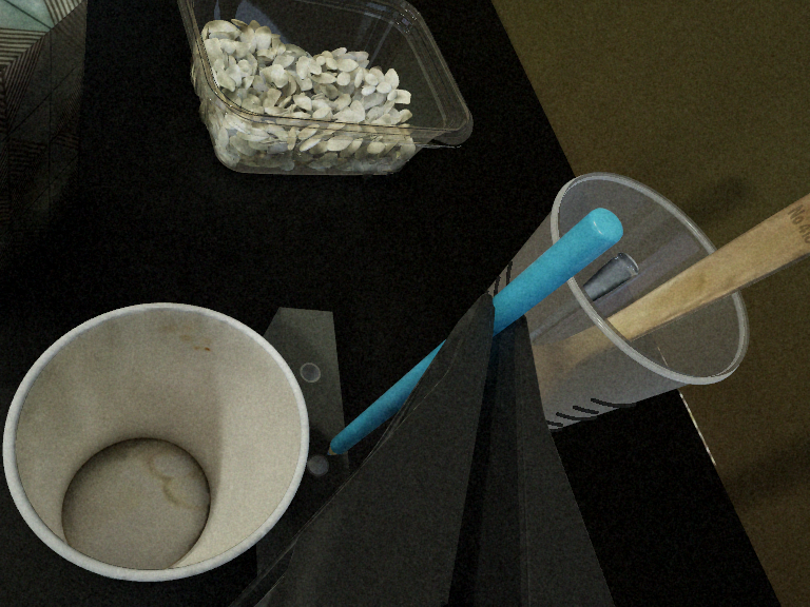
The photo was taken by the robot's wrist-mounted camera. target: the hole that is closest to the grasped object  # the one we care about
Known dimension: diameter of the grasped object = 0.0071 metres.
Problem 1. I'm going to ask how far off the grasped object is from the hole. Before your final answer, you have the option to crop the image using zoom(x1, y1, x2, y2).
zoom(280, 420, 390, 530)
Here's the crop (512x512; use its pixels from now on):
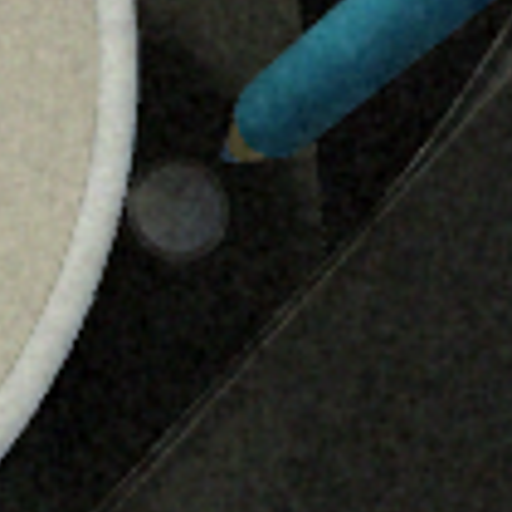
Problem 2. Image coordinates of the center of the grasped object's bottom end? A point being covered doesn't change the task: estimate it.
x=227, y=156
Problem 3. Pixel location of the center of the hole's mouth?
x=177, y=208
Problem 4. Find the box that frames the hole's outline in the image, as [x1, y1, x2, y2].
[135, 164, 219, 252]
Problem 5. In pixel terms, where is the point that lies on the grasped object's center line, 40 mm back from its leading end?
x=373, y=34
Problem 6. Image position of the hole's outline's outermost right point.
x=219, y=214
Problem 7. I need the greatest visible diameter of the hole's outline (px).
88 px
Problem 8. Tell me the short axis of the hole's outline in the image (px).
81 px
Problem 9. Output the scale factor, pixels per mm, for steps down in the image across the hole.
10.7
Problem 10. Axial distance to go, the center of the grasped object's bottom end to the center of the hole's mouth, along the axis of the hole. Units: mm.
16.0 mm
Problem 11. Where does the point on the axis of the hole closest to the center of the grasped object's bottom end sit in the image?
x=235, y=155
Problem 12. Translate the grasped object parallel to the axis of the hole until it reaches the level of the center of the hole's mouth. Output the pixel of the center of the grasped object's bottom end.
x=170, y=208
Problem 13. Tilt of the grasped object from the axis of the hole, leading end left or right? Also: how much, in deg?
right, 2.8 degrees
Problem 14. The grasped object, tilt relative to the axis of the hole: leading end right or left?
right
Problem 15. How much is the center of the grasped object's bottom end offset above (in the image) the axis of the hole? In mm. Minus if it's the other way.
-0.1
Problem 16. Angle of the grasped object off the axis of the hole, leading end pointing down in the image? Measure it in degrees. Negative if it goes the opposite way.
-4.4
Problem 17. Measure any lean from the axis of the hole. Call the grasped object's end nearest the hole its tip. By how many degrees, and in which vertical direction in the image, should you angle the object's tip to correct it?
4.4° down
